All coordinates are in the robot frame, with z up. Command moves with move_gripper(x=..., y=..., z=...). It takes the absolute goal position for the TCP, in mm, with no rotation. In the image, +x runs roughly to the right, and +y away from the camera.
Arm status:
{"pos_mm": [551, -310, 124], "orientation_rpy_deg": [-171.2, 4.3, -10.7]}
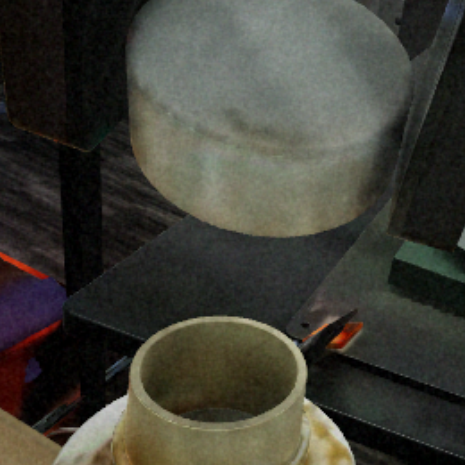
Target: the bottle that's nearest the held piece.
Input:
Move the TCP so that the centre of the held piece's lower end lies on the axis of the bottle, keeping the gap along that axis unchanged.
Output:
move_gripper(x=548, y=-310, z=124)
